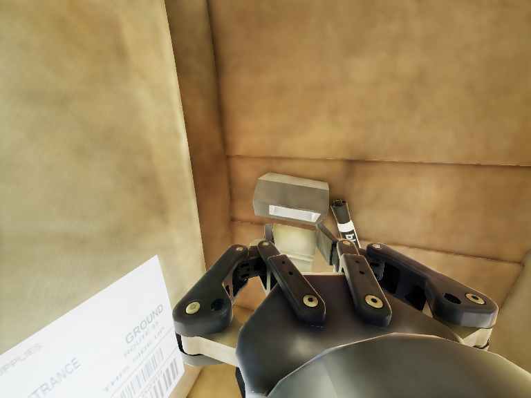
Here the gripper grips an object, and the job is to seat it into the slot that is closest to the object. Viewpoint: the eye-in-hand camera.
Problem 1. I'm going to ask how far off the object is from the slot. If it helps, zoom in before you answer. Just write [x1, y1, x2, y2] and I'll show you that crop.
[260, 180, 360, 280]
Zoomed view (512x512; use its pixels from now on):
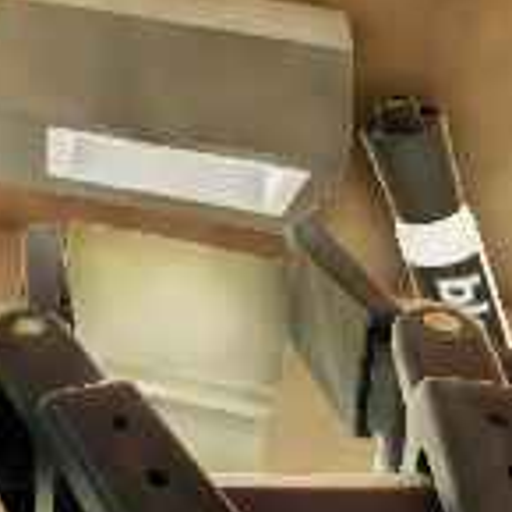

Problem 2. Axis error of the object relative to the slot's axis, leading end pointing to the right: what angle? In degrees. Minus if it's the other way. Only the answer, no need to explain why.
1

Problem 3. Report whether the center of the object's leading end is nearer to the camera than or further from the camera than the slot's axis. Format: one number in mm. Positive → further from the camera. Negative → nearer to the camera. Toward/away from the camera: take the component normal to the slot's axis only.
-2.2

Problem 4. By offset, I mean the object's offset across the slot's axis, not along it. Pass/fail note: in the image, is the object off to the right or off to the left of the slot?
Off to the right

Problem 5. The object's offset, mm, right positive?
3.3 mm

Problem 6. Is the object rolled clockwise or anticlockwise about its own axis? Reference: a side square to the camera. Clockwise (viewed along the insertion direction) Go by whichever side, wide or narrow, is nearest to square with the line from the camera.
Clockwise

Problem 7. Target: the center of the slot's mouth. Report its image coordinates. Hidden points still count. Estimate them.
[169, 173]

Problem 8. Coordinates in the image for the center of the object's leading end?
[175, 254]

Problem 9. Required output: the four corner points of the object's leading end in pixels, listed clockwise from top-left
[72, 216], [297, 261], [272, 290], [68, 248]

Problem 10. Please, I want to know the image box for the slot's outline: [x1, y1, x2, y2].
[66, 134, 287, 209]

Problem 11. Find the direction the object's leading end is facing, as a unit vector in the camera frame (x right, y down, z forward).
[0.21, -0.86, 0.46]

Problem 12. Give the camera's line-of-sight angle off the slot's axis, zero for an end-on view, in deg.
66°

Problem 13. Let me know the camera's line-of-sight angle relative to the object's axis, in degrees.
71°

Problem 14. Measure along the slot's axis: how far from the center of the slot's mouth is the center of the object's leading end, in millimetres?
18.2 mm

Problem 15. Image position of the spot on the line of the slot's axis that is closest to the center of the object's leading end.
[158, 255]

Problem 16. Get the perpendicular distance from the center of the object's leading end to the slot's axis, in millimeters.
4.0 mm
